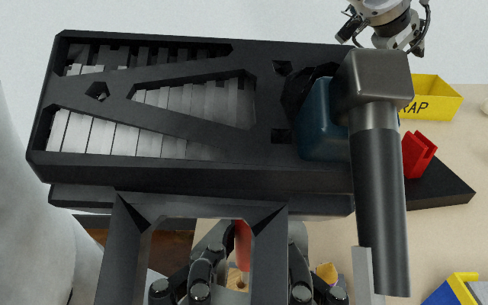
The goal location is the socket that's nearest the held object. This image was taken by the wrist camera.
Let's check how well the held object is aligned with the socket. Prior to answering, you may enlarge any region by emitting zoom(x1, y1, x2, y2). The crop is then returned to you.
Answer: zoom(190, 205, 290, 305)
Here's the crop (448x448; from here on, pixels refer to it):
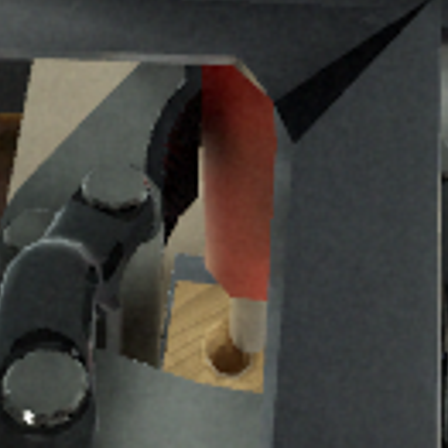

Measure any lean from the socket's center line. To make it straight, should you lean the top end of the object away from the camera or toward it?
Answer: away

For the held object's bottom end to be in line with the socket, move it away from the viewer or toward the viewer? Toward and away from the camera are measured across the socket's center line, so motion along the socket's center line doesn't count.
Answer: away

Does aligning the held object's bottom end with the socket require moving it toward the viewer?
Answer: no

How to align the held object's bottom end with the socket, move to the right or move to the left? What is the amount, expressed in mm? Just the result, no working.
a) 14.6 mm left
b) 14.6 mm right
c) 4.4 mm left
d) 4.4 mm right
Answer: c
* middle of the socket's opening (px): (230, 348)
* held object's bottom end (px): (250, 333)
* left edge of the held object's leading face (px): (230, 332)
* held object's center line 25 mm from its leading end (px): (252, 285)
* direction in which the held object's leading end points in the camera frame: [-0.01, 0.72, 0.70]
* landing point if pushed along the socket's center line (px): (248, 386)
